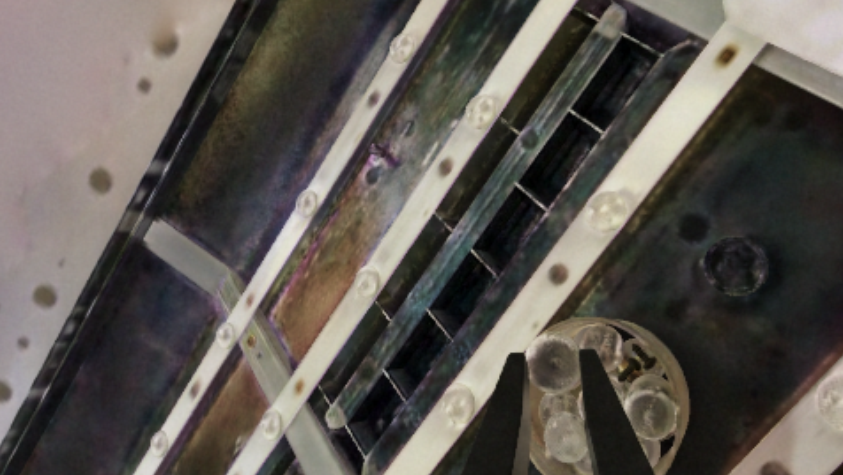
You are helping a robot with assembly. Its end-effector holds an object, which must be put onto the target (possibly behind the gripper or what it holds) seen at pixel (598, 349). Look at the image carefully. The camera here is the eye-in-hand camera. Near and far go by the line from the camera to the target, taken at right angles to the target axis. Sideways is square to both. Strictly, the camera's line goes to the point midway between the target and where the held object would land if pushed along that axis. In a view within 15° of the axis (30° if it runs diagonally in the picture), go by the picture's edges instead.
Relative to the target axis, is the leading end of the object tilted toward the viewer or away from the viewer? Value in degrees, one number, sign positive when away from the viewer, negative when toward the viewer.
24
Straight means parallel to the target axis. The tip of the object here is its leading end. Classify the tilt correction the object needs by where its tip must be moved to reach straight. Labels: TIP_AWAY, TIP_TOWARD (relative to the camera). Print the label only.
TIP_TOWARD
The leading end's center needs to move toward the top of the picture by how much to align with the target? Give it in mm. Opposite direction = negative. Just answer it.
0.1
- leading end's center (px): (554, 361)
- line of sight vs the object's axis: 7 degrees
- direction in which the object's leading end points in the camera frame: [0.05, 0.17, 0.98]
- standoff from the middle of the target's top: 34.7 mm
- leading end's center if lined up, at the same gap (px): (553, 361)
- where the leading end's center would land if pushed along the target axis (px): (598, 349)
